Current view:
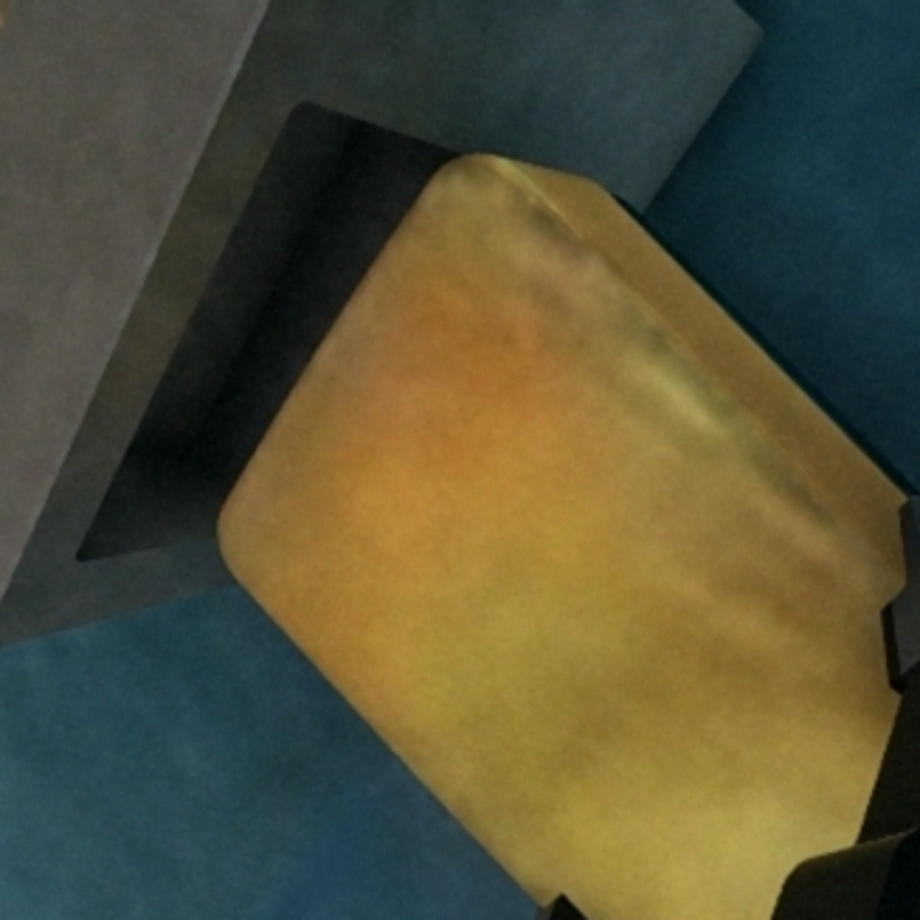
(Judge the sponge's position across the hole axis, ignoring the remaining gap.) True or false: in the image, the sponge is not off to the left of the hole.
True
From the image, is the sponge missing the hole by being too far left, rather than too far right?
No
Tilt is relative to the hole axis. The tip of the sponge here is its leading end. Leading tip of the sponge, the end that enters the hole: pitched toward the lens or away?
Toward the lens
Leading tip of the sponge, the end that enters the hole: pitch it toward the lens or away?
Away
